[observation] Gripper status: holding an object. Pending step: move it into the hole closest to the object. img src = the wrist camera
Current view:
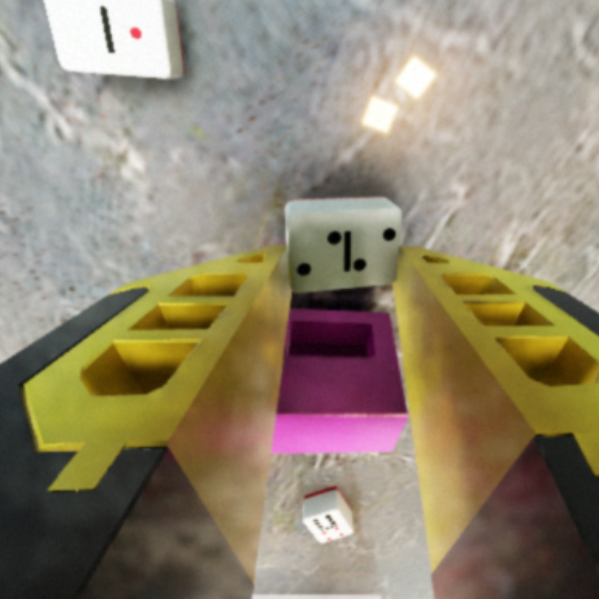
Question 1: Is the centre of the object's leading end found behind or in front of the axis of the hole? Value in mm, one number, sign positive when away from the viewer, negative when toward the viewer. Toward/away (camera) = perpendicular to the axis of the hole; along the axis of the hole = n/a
-5.0

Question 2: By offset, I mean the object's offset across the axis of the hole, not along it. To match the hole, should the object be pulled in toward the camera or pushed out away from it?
Pushed out
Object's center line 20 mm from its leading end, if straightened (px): (351, 220)
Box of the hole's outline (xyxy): [286, 320, 375, 357]

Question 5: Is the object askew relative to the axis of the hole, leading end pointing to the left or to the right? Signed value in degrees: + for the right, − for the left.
+8

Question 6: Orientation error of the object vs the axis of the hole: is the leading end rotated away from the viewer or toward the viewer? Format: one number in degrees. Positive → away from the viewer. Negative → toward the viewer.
-17

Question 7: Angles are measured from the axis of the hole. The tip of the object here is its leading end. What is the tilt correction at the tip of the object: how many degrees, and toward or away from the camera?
17° away from the camera

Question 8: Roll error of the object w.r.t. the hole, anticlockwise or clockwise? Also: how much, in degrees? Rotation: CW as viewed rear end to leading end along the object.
Anticlockwise, 8 degrees

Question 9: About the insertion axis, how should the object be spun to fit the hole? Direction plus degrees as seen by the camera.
CW 8°
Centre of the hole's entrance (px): (331, 338)
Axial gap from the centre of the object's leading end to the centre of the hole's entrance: 34.1 mm
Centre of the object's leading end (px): (341, 278)
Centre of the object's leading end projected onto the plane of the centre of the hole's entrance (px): (330, 351)
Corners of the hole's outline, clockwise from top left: (290, 320), (371, 323), (375, 357), (286, 355)
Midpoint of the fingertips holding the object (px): (343, 262)

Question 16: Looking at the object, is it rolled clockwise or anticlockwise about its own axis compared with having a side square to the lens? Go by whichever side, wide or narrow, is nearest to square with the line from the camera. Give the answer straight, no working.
Anticlockwise

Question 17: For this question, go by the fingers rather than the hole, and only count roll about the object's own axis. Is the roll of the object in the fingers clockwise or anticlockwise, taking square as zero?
Anticlockwise
